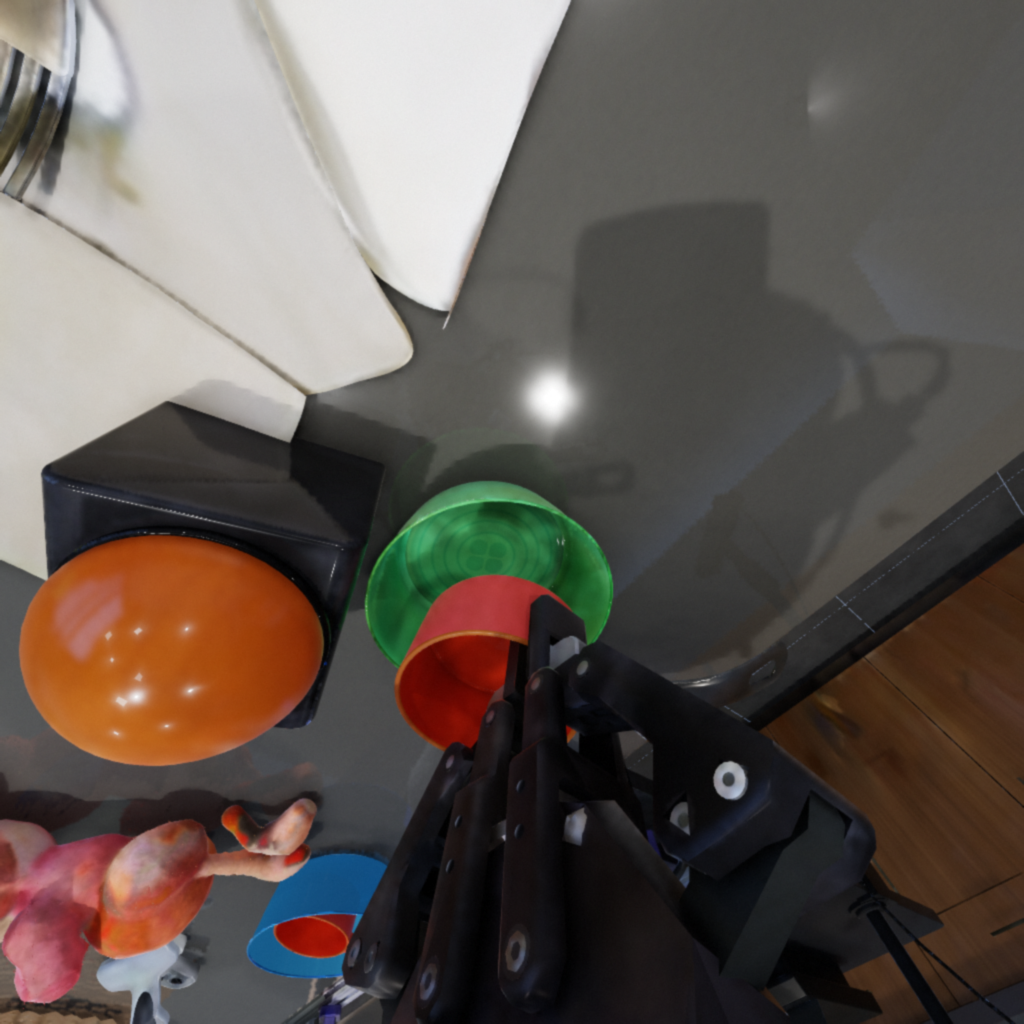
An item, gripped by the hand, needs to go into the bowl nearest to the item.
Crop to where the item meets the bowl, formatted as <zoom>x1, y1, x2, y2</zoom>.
<zoom>260, 240, 800, 780</zoom>
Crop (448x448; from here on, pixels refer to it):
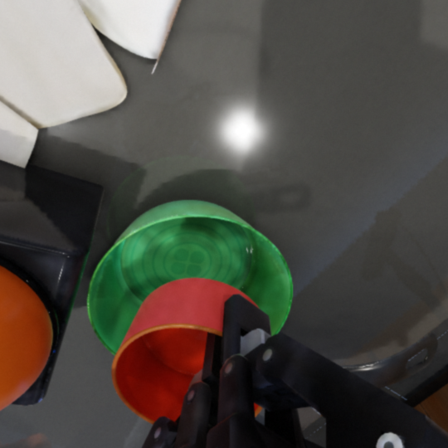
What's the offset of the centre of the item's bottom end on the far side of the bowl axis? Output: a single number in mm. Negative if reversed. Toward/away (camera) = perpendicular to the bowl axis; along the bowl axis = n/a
-0.8
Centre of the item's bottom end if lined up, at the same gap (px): (196, 330)
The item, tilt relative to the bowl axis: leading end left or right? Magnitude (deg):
15 degrees right
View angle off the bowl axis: 41 degrees
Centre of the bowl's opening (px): (193, 306)
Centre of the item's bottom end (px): (204, 327)
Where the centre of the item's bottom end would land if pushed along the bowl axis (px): (201, 303)
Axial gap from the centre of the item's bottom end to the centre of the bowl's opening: 19.5 mm
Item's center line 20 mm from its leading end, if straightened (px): (209, 356)
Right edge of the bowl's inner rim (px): (291, 290)
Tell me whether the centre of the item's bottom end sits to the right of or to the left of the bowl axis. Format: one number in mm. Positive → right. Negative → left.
4.4
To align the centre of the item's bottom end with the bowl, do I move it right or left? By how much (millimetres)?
4.4 mm left
